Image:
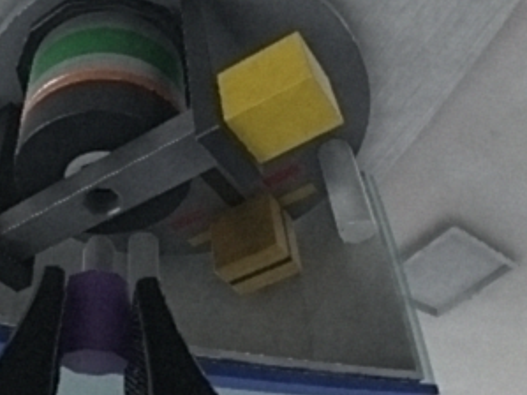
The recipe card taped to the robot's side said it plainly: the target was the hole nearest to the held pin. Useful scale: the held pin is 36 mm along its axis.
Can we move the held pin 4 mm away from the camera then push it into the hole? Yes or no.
No. That move goes the wrong way. Tilt the held pin's rear end 3.9° towards the camera, pivoting on its leading end. Move the held pin 4 mm towards the camera. Then slide it straight in.

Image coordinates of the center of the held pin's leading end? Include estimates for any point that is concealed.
(99, 240)

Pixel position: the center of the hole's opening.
(102, 202)

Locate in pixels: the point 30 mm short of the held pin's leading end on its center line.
(94, 341)

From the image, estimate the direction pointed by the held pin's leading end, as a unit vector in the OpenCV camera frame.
[0.01, -0.78, 0.62]

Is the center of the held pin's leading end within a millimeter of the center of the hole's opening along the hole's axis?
No

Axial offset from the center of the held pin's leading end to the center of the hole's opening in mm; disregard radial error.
10 mm

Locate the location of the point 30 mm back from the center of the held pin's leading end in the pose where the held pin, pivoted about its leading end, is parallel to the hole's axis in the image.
(96, 337)

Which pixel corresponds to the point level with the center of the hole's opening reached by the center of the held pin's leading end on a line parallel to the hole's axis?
(101, 212)

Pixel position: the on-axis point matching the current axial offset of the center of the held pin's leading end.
(100, 231)

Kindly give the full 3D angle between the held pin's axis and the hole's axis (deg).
3.9°
